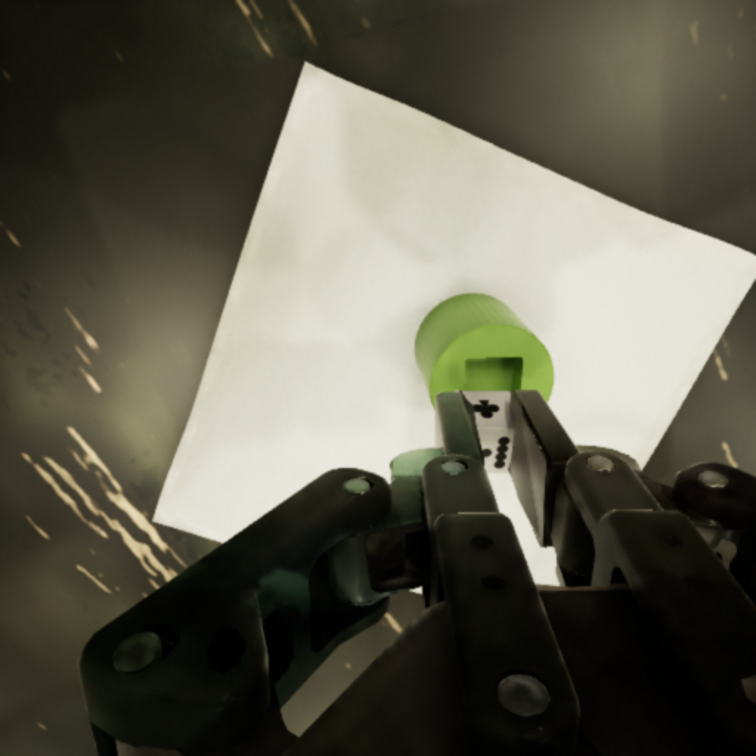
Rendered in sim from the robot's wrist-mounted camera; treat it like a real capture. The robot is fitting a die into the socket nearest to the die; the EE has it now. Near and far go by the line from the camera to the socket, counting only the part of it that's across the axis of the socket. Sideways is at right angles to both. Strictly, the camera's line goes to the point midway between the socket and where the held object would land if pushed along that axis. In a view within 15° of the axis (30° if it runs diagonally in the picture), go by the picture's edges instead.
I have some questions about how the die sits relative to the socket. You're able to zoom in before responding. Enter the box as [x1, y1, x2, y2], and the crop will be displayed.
[390, 330, 560, 500]
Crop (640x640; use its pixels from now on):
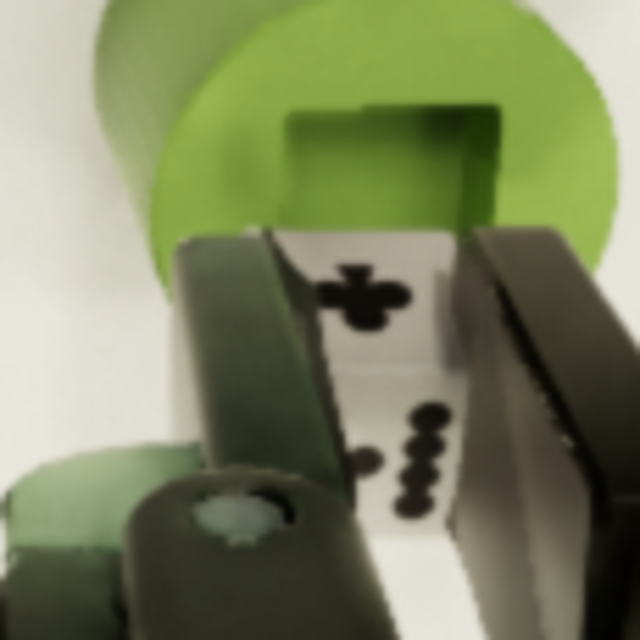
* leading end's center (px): [331, 308]
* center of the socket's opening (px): [388, 209]
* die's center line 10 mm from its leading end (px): [352, 404]
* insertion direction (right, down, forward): [-0.09, -0.39, 0.92]
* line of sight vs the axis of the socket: 27.9°
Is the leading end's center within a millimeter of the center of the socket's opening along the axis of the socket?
no
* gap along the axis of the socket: 17.5 mm
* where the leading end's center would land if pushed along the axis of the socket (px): [281, 211]
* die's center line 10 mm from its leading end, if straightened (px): [365, 372]
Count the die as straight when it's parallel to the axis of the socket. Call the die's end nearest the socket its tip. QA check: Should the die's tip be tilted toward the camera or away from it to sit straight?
The tip should be tilted 11.4° away from the camera.
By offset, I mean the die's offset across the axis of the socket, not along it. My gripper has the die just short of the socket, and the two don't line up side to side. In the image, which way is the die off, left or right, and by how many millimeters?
Left, 7.4 mm
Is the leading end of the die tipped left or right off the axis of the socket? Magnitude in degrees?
10.7° right
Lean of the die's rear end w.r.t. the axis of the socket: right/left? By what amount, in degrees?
10.7° left
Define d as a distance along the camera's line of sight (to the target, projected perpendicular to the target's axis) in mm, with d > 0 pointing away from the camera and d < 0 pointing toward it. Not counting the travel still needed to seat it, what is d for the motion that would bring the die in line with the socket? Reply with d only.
4.4
